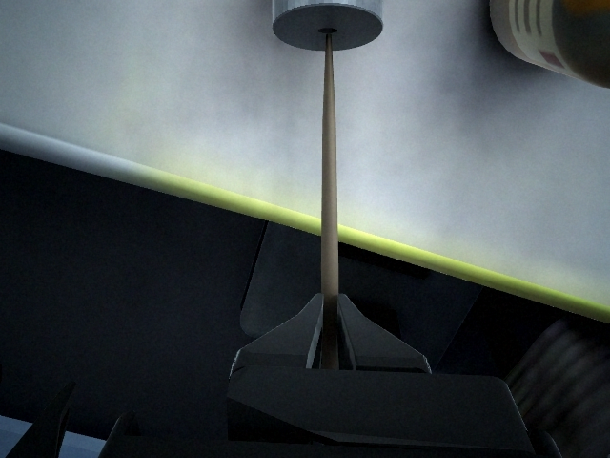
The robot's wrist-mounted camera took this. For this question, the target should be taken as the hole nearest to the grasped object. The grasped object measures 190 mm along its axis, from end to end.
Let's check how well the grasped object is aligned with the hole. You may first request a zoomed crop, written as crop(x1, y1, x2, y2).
crop(250, 10, 370, 130)
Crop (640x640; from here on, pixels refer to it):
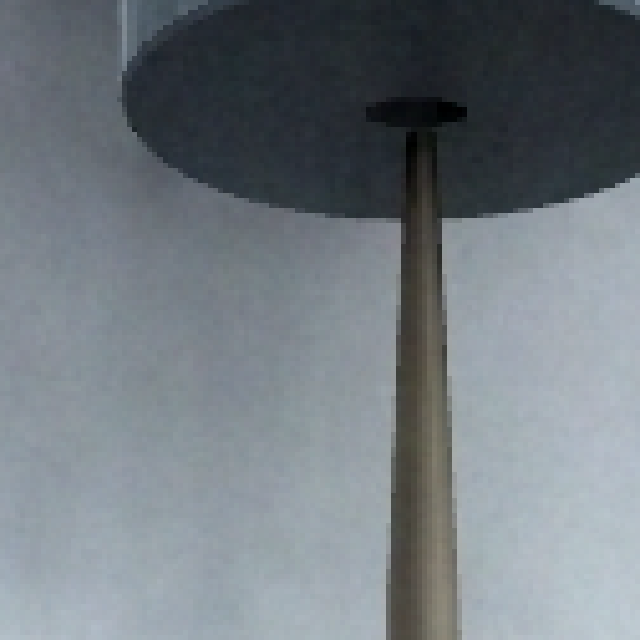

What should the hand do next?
Swing the grasped object's tail end 5° to the near side, pivoting on its leading end. Shift the grasped object 2.9 mm to the near side. Then guide it straight in.
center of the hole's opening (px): (414, 112)
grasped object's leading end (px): (420, 136)
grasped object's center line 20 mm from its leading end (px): (422, 404)
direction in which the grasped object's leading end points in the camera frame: [-0.01, -1.00, -0.09]
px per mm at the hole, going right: 13.3
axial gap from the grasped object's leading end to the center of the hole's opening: 0.6 mm
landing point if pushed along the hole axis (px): (420, 128)
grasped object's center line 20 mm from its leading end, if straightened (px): (418, 398)
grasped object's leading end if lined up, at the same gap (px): (414, 120)
